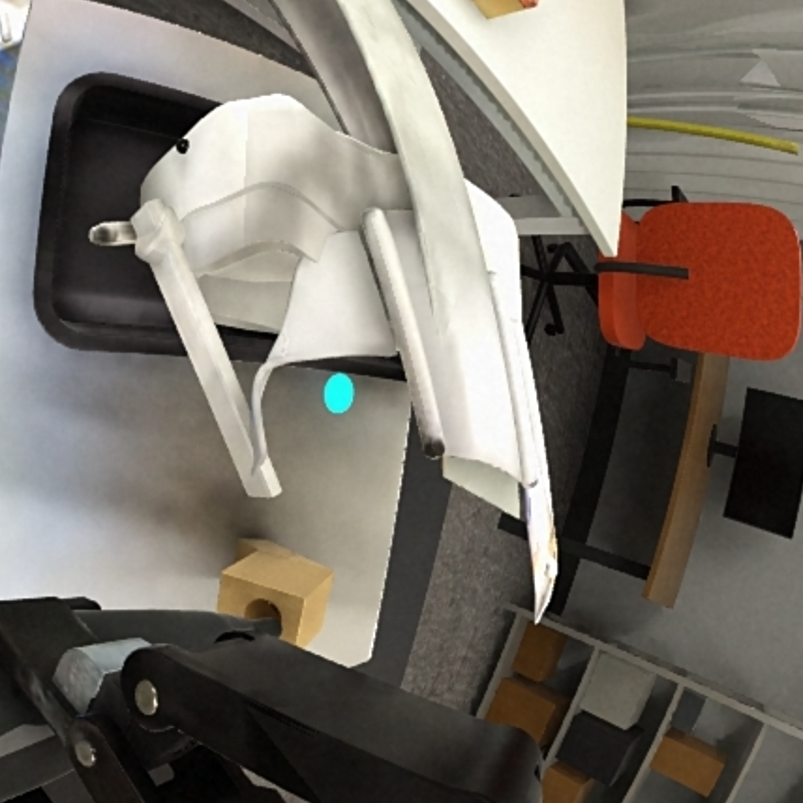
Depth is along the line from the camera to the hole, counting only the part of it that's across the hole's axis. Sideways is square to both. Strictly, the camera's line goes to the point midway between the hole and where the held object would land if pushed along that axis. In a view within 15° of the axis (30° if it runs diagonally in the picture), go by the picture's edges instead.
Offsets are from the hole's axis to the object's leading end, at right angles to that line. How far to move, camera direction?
4 mm away from the camera.
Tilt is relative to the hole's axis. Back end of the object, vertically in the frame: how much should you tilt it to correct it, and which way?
12°, down
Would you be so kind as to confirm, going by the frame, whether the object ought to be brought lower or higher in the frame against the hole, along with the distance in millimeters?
Higher, 6 mm
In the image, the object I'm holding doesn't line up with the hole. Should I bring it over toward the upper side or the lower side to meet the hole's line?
upper
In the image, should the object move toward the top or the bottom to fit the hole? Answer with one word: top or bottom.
top
